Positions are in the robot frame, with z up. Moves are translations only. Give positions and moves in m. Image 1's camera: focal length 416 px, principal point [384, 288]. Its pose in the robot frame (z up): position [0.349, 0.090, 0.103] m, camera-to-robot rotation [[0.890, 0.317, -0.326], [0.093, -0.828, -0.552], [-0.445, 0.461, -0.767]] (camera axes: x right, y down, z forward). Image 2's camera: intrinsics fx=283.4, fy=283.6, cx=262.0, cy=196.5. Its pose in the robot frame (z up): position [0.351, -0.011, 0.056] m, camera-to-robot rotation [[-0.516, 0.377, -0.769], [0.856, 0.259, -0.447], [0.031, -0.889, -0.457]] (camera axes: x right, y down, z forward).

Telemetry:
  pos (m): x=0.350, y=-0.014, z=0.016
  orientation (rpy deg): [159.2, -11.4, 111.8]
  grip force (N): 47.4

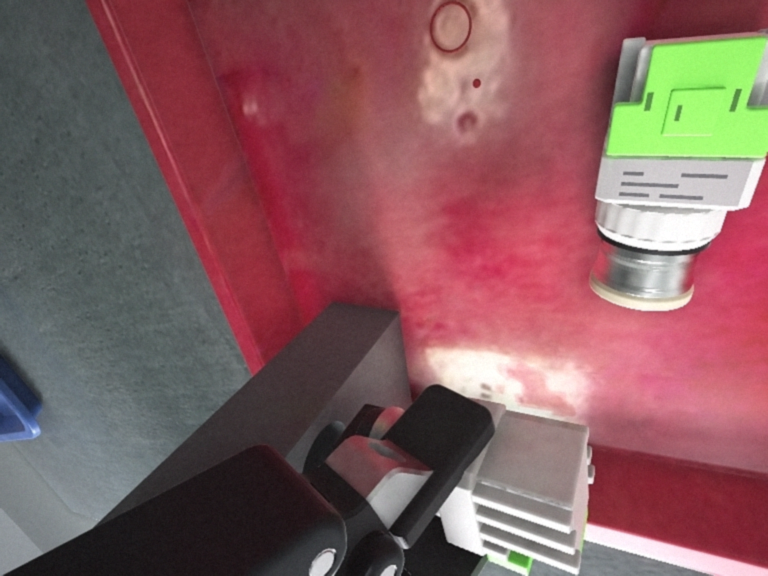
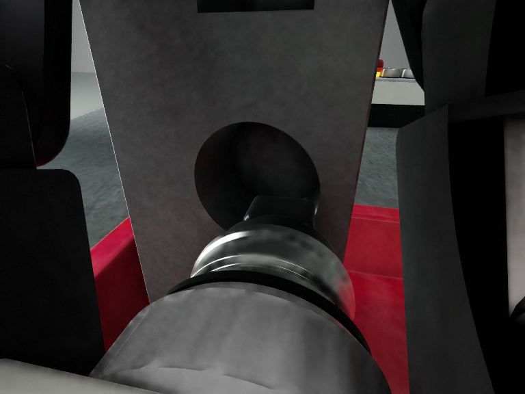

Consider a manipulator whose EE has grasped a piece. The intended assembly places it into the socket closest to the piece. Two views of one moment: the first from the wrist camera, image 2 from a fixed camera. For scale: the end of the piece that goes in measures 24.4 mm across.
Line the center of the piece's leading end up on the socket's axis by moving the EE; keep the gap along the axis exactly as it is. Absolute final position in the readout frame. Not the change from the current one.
x=0.352, y=-0.022, z=0.024

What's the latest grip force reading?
47.4 N
